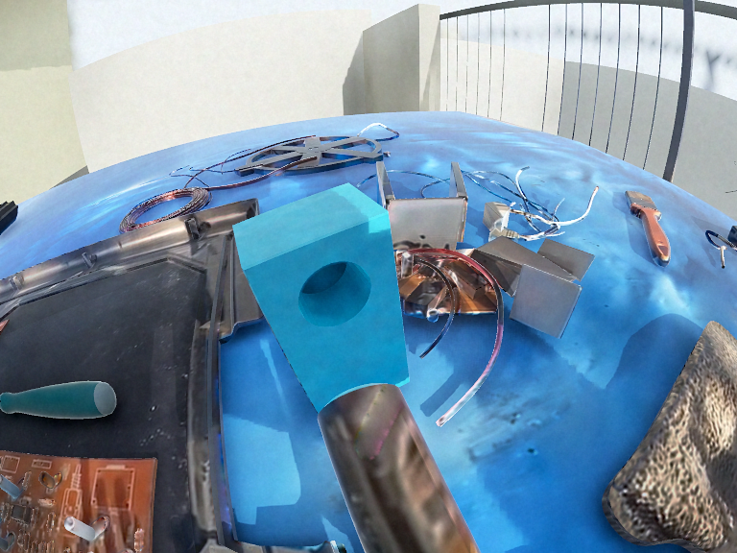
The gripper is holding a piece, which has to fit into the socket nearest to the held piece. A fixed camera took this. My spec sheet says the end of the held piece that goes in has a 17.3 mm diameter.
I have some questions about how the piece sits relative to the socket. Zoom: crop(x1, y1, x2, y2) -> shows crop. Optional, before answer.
crop(130, 123, 560, 553)
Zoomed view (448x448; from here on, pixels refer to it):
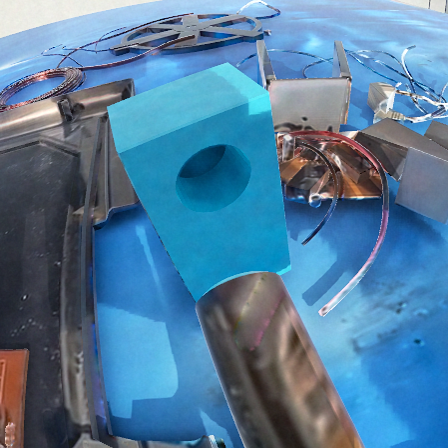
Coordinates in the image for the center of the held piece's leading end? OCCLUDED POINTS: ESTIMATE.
[236, 289]
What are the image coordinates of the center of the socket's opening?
[214, 180]
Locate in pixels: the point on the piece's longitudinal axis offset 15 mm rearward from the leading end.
[266, 361]
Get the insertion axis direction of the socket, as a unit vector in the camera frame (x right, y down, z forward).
[-0.43, -0.50, 0.75]
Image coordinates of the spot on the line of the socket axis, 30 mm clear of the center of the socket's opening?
[273, 268]
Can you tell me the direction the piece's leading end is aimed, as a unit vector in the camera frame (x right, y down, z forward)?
[-0.35, -0.67, 0.65]
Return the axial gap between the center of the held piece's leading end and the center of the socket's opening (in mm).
29.0 mm
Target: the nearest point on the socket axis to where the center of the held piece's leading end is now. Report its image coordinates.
[270, 264]
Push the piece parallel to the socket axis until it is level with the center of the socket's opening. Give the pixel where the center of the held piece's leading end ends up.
[188, 199]
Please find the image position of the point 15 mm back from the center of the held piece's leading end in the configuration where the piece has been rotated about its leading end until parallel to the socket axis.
[274, 353]
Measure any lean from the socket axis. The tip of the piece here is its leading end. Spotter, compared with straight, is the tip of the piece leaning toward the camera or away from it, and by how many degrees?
Toward the camera, 9°
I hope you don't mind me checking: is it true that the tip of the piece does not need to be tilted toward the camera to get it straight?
Yes
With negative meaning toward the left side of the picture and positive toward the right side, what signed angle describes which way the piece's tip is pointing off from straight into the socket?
+8°
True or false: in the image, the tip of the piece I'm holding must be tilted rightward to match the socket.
False
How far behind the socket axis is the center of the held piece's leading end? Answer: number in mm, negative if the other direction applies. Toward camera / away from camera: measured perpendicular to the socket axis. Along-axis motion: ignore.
1.2
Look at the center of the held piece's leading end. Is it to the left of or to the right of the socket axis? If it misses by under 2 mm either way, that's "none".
left
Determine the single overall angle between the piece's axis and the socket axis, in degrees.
12°
